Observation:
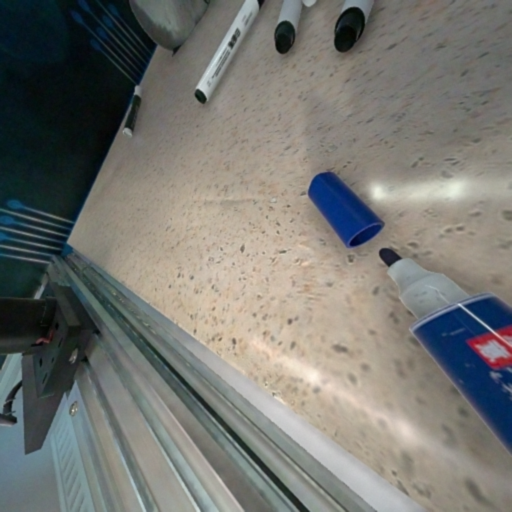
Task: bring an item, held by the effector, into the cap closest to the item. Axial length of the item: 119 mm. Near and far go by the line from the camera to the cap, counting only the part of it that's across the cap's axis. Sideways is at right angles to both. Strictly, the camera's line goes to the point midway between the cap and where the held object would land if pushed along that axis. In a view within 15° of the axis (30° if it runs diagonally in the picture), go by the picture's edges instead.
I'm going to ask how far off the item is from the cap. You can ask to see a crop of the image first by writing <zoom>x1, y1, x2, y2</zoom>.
<zoom>320, 170, 480, 330</zoom>
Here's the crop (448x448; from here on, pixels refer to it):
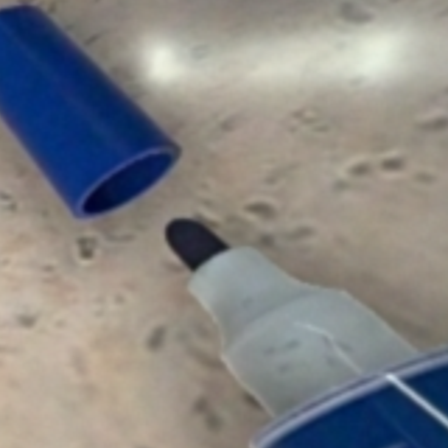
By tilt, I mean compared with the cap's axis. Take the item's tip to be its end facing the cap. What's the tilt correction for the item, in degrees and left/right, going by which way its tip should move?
4° right
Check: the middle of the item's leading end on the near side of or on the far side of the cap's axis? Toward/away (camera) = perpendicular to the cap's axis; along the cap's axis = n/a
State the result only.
Near side
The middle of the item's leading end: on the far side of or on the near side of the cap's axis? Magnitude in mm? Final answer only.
Near side, 5 mm
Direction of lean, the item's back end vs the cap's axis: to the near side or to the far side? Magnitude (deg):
Near side, 13 degrees
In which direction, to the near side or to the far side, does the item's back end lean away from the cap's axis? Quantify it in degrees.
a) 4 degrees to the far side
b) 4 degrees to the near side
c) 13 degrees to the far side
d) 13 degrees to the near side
d
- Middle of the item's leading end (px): (171, 221)
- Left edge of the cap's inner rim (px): (84, 212)
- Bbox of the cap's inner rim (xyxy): [83, 152, 171, 213]
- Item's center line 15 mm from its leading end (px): (274, 321)
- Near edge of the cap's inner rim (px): (114, 172)
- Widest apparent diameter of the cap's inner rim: 103 px
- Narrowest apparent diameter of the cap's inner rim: 31 px
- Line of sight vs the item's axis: 63 degrees
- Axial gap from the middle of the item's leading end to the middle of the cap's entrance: 9 mm
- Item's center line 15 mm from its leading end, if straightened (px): (268, 331)
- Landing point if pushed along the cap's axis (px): (125, 169)
